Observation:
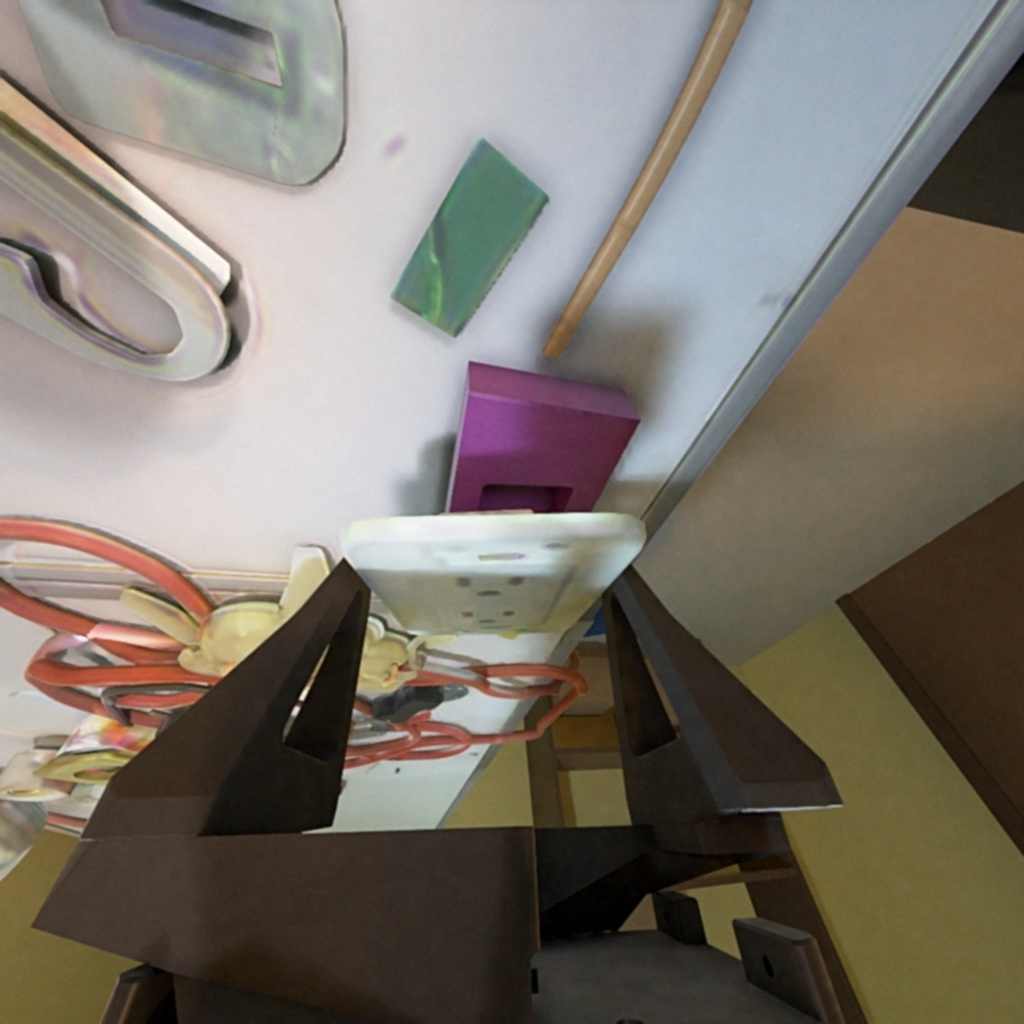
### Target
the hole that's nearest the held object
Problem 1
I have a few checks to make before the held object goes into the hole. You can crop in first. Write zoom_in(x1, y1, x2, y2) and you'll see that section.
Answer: zoom_in(390, 390, 640, 640)
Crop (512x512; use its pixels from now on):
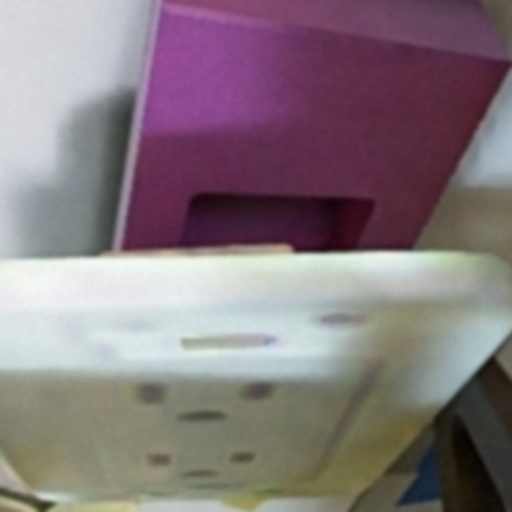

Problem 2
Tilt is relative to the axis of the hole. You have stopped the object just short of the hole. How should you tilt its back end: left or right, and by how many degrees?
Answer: Right, 5°

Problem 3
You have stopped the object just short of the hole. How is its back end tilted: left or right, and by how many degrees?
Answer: Left, 5°

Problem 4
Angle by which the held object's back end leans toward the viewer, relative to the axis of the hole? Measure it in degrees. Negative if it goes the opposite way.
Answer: -14

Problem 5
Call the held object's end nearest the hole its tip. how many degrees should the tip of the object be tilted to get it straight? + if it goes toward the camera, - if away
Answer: -14°

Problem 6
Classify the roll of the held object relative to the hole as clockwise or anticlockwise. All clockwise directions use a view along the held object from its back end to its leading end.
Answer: anticlockwise

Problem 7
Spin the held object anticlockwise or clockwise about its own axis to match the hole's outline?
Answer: clockwise

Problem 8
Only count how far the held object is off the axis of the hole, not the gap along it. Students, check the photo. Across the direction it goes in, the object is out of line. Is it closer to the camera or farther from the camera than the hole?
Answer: Closer

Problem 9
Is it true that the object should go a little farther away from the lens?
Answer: Yes

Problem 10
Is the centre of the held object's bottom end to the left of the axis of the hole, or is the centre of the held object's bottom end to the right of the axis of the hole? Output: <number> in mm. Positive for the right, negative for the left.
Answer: -11

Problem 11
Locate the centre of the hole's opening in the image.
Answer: (247, 301)

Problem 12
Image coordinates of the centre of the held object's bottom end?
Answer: (195, 319)

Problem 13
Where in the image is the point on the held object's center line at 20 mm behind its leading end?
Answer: (192, 418)

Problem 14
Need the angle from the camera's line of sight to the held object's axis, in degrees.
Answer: 65°

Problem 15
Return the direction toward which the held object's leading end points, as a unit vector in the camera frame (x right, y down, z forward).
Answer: [0.00, -0.87, 0.49]

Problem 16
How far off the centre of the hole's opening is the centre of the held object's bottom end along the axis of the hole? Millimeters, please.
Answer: 10 mm

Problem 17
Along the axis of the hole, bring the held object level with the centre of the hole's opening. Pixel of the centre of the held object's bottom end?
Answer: (194, 282)
